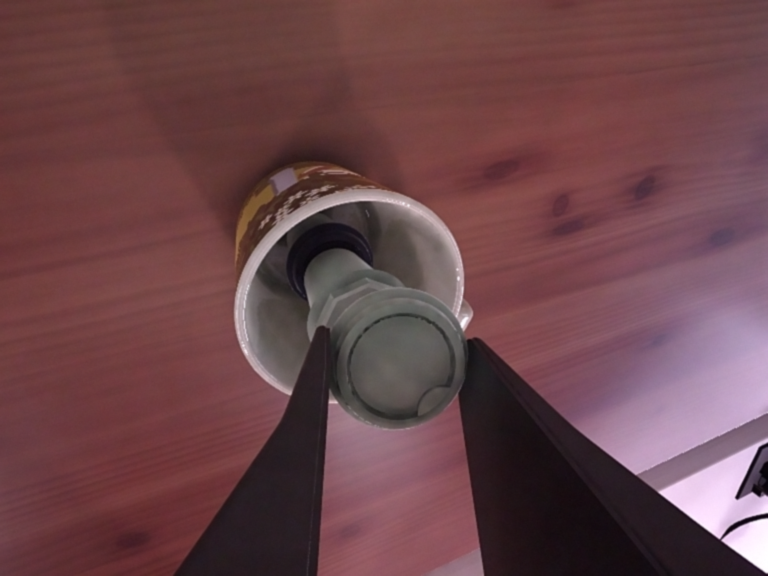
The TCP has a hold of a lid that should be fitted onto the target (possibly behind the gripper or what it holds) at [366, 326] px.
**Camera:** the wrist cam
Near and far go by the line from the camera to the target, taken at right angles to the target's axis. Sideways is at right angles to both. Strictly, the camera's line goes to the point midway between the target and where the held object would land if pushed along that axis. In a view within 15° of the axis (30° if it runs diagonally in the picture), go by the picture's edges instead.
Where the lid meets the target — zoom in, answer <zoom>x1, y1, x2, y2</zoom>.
<zoom>250, 170, 540, 460</zoom>
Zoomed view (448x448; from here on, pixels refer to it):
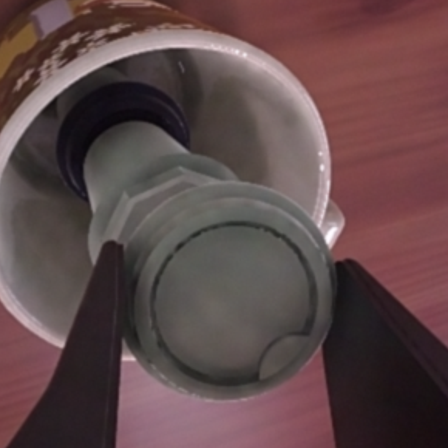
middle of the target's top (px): (179, 241)
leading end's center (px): (226, 291)
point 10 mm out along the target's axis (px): (195, 267)
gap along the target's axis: 0.0297 m
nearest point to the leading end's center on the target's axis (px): (234, 330)
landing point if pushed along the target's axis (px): (170, 206)
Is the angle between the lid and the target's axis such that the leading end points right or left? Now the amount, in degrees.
1° right
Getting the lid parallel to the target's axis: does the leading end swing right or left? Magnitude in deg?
1° left
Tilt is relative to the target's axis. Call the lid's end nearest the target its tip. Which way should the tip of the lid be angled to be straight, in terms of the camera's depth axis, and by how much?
Toward the camera, 22°
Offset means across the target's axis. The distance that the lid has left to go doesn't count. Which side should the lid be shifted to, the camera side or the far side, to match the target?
The far side, 8.5 mm.
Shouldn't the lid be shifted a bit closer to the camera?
No
